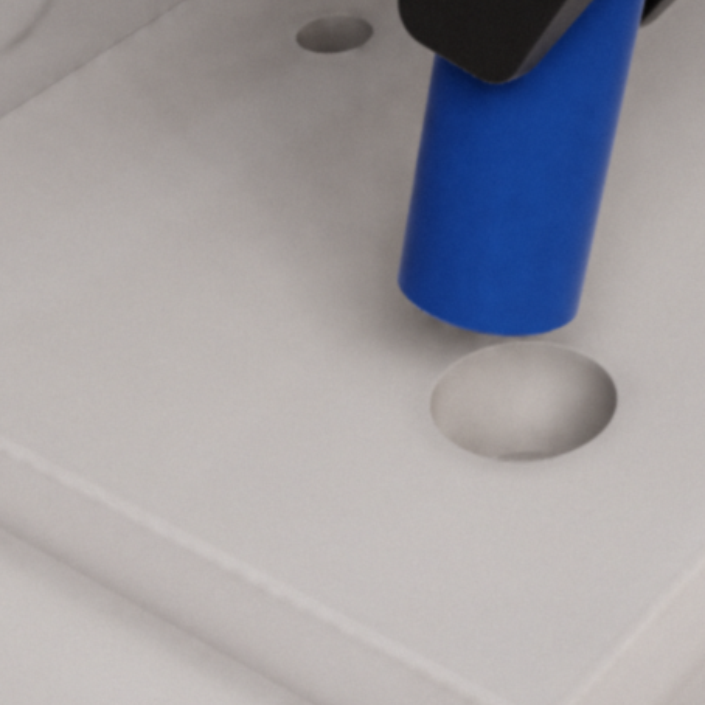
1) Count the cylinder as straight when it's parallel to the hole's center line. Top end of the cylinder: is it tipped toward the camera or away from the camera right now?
away

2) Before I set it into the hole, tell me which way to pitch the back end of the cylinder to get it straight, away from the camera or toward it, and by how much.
Toward the camera by 10.0°

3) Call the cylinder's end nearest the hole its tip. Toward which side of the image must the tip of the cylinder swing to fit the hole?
Right

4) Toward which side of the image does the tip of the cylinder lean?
Left

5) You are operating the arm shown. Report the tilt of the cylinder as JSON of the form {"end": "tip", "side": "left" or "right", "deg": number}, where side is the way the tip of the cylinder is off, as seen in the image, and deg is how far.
{"end": "tip", "side": "left", "deg": 13.4}

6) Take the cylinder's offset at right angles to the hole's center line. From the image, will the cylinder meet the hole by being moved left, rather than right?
No

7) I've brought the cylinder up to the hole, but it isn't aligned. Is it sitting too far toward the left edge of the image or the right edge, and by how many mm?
The left edge, 2.5 mm
